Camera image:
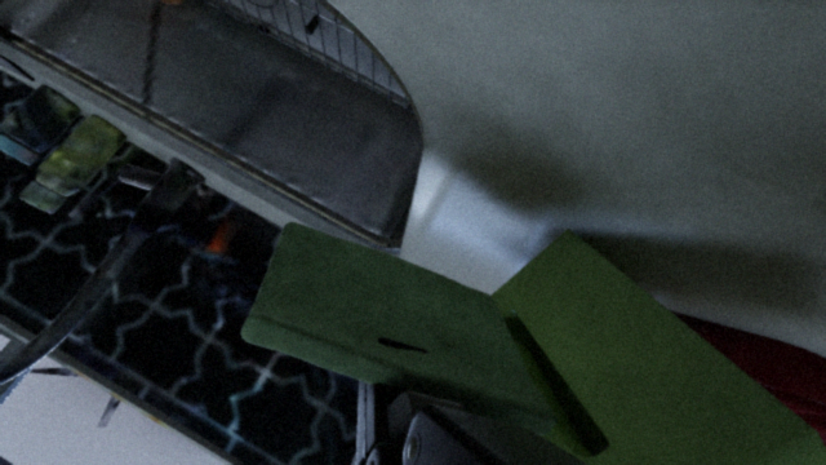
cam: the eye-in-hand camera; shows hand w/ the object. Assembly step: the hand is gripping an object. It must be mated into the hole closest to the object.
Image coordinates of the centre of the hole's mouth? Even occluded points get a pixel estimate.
(536, 373)
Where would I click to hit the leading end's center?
(514, 356)
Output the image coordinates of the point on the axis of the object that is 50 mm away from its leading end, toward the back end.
(407, 320)
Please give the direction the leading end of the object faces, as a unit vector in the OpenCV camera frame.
[0.89, 0.36, 0.26]
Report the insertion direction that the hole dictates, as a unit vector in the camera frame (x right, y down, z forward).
[0.67, 0.56, 0.49]
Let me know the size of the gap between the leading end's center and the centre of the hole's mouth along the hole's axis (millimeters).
18.6 mm
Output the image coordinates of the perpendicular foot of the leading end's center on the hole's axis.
(514, 356)
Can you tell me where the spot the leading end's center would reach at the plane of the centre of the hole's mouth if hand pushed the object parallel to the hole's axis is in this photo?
(537, 373)
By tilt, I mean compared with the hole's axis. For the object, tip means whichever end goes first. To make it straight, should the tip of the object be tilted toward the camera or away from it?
The tip should be tilted 15° away from the camera.
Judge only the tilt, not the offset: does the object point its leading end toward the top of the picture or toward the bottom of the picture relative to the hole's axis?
Up
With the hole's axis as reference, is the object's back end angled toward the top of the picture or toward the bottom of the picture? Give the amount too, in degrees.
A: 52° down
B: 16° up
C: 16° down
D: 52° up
C
